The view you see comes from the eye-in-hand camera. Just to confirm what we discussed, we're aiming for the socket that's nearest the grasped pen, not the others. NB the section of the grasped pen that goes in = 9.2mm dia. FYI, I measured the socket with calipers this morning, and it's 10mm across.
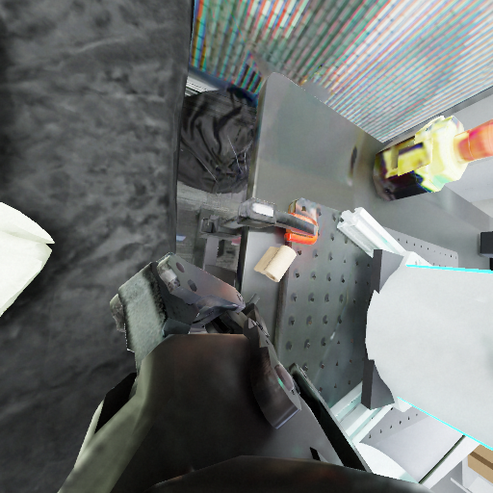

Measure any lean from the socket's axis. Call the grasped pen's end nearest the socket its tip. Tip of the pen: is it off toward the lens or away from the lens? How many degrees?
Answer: Away from the lens, 9°

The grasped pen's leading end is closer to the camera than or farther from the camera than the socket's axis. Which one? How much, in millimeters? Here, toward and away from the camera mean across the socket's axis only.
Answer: Hard to tell from this view: probably between 13.0 mm closer and 3.0 mm farther. A closer look or another angle would help.

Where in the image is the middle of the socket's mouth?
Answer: (270, 276)

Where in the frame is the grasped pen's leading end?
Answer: (257, 295)

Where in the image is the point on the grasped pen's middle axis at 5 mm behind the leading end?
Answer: (254, 299)

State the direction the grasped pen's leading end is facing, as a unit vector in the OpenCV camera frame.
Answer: [0.60, -0.66, 0.45]

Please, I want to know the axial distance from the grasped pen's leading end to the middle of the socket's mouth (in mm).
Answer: 22.1 mm

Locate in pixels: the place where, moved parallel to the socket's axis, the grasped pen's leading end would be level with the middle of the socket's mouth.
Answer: (270, 276)

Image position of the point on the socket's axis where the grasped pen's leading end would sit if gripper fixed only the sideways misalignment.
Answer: (257, 295)

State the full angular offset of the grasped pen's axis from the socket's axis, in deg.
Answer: 10°
